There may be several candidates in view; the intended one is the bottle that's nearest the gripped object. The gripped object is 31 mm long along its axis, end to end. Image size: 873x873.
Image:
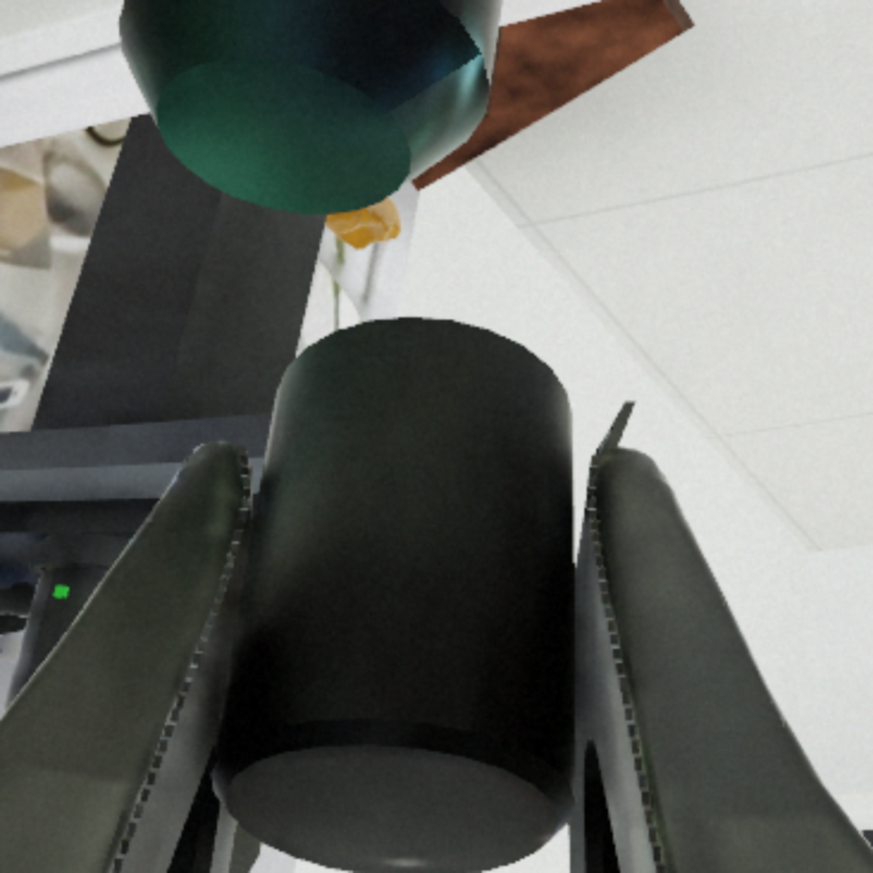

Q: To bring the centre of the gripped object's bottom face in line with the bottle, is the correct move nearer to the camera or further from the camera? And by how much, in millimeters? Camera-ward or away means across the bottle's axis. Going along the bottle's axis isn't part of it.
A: Nearer, 7 mm
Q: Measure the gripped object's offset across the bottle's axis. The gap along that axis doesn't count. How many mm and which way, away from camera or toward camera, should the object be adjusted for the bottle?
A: 7 mm toward the camera.
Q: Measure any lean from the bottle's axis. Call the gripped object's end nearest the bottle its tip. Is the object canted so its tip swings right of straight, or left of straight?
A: Left
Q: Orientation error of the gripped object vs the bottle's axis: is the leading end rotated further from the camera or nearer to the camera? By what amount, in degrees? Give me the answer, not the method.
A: Further, 15°
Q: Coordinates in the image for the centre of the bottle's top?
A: (281, 141)
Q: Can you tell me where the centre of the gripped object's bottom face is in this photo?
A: (423, 417)
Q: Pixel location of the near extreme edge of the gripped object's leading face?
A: (449, 319)
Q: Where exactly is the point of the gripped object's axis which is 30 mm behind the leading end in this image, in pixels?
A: (392, 797)
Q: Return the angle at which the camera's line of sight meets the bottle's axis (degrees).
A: 56°
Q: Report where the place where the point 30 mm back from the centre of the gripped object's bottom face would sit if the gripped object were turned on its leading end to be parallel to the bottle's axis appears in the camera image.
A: (353, 829)
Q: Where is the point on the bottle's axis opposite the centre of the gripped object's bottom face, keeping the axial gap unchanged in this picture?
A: (233, 330)
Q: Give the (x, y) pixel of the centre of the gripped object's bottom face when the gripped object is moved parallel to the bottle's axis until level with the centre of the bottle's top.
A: (454, 232)
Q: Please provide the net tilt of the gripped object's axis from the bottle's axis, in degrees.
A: 16°
